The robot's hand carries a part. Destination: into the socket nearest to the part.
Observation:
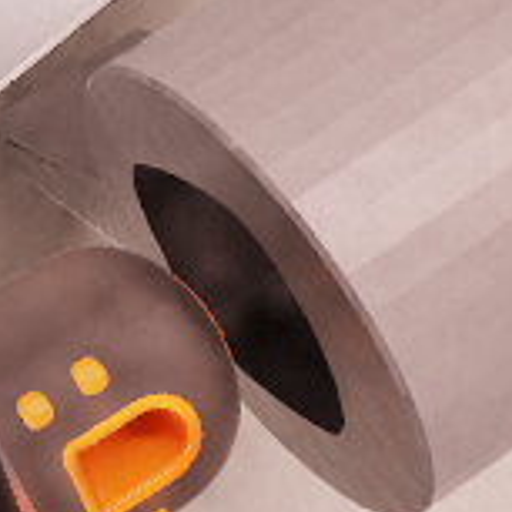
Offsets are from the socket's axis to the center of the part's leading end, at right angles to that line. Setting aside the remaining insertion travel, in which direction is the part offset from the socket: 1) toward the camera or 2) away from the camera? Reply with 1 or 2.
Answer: 2
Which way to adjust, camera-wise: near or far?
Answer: Near.
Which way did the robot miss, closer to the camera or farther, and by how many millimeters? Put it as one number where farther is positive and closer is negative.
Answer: +3.1 mm
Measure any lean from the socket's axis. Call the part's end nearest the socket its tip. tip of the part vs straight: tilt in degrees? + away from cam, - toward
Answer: +7°
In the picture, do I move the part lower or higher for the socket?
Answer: Move it higher in the picture.
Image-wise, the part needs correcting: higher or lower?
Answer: Higher
